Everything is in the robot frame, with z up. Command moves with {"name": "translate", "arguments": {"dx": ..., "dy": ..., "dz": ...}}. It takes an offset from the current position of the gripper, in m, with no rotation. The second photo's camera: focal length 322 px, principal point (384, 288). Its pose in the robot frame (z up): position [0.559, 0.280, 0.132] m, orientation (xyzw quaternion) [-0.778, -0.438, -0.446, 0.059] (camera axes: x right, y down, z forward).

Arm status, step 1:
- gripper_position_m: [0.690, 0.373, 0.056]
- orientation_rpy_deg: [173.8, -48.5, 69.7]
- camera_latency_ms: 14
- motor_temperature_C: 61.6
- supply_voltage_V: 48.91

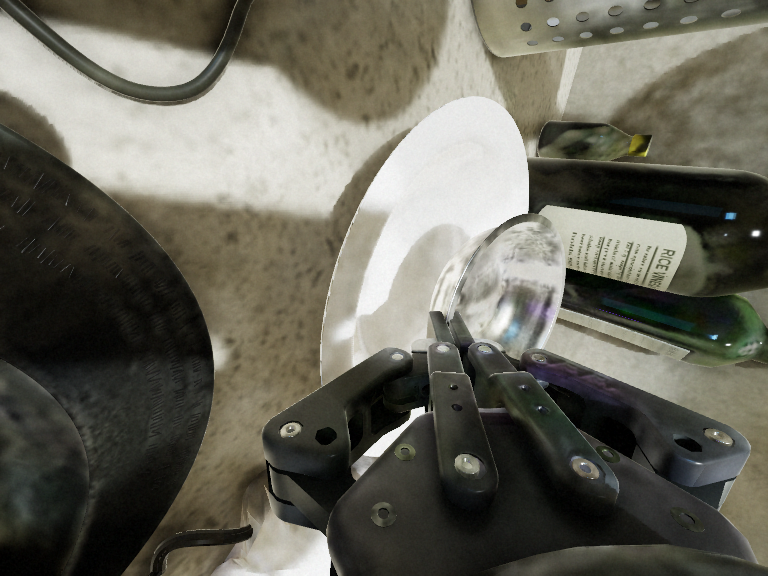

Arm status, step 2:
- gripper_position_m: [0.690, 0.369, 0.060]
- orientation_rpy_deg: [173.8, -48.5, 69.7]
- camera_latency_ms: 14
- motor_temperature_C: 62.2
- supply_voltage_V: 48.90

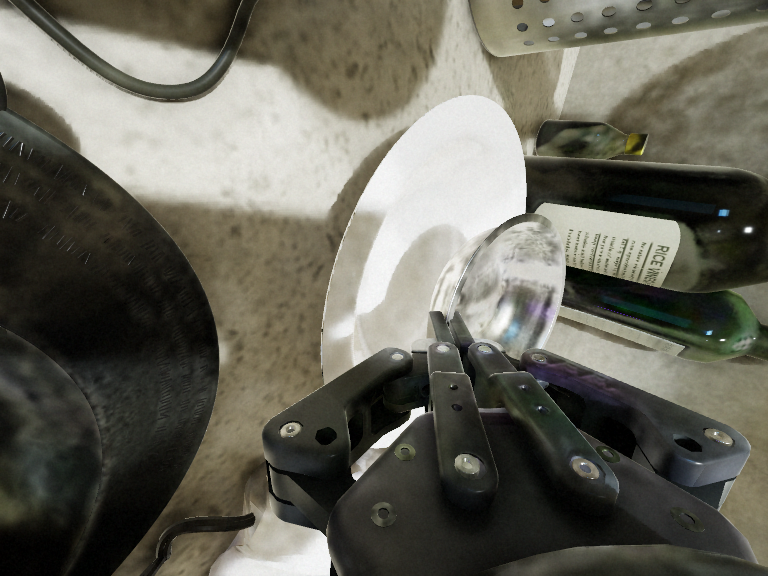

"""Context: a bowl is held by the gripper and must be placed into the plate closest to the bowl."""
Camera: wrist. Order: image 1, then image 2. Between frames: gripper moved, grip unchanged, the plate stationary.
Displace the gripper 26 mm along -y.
{"name": "translate", "arguments": {"dx": 0.000, "dy": -0.026, "dz": 0.000}}
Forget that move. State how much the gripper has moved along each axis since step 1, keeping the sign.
[0.000, -0.004, 0.004]
